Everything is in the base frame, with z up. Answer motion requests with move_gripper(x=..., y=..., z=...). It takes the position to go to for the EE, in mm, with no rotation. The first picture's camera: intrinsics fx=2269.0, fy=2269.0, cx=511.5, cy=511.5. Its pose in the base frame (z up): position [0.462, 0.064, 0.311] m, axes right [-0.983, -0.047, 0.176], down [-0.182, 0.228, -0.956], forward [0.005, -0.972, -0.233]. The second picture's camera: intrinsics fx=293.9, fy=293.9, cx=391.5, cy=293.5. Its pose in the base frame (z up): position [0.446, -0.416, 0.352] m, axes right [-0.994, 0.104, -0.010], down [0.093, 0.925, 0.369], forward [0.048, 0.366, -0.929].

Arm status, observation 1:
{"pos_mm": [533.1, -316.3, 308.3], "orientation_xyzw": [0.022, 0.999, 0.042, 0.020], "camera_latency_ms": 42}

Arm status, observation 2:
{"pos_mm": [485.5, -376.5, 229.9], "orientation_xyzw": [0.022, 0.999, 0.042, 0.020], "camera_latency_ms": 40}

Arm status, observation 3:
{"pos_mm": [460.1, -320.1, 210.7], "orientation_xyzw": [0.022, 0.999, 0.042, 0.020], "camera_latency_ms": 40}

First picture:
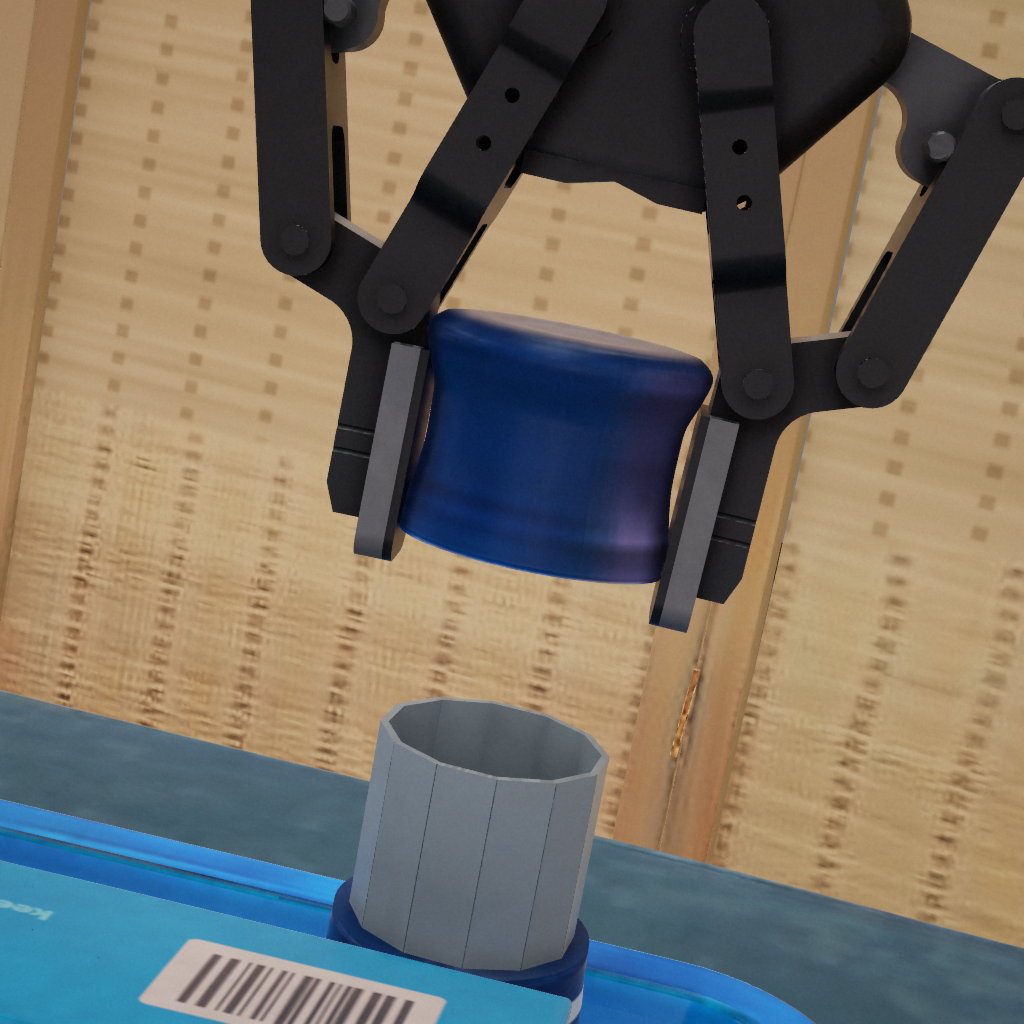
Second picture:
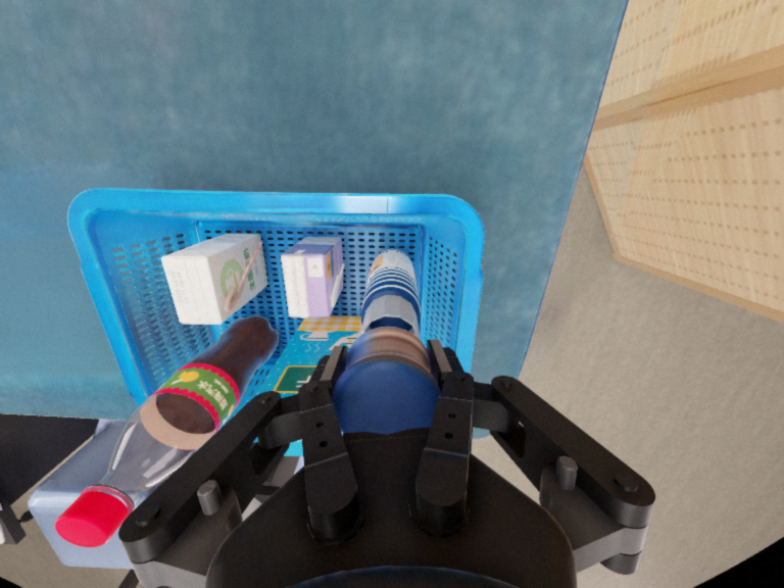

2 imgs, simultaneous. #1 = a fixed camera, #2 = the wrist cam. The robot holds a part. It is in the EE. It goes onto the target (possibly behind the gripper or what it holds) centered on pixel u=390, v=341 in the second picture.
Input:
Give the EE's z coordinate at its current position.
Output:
210.7 mm

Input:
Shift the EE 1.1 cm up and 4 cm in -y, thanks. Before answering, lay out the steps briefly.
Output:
Now at [460.1, -320.1, 210.7]
Move by [0.0, -40.0, 11.0]
x: 460.1 + 0.0 = 460.1
y: -320.1 - 40.0 = -360.1
z: 210.7 + 11.0 = 221.7
=> move_gripper(x=460.1, y=-360.1, z=221.7)

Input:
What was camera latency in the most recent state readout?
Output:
40 ms

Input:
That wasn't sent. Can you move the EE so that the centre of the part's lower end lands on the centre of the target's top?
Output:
move_gripper(x=460.1, y=-315.3, z=177.0)

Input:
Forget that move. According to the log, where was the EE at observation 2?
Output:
[485.5, -376.5, 229.9]
